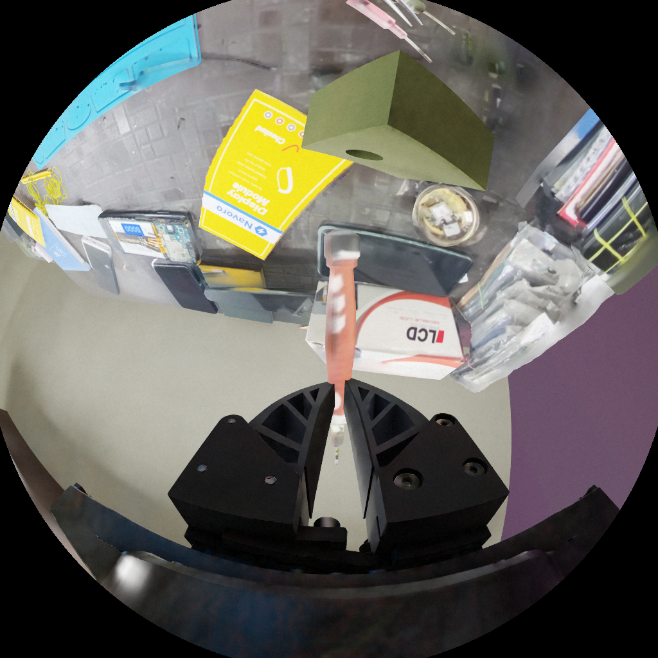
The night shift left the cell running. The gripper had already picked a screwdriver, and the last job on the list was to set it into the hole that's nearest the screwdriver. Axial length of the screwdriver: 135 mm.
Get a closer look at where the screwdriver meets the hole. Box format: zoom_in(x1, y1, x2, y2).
zoom_in(180, 130, 480, 430)
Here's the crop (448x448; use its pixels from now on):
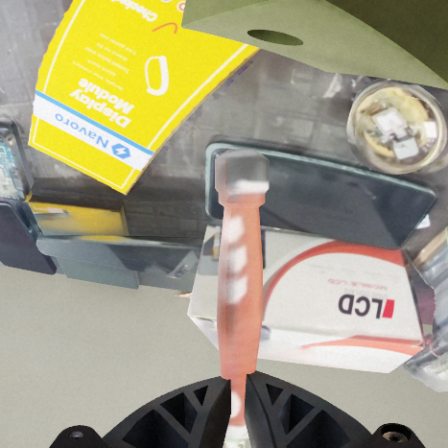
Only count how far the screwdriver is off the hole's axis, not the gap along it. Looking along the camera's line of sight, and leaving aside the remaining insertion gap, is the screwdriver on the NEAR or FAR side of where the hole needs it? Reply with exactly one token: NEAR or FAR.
NEAR
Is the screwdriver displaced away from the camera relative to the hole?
No
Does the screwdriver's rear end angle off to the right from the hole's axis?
Yes
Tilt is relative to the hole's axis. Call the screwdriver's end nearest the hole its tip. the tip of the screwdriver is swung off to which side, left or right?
left
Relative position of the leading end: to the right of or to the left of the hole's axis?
Left
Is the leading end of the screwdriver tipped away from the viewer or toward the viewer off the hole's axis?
Away
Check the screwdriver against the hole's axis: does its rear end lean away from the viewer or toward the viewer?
Toward
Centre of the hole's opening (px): (275, 37)
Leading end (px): (242, 150)
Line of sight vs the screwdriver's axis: 84.5°
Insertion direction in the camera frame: [0.16, -0.85, -0.49]
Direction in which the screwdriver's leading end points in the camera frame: [0.01, -0.95, -0.32]
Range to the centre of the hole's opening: 10.7 cm
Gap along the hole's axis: 35 mm
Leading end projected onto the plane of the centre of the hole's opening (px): (264, 32)
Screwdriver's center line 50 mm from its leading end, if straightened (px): (214, 302)
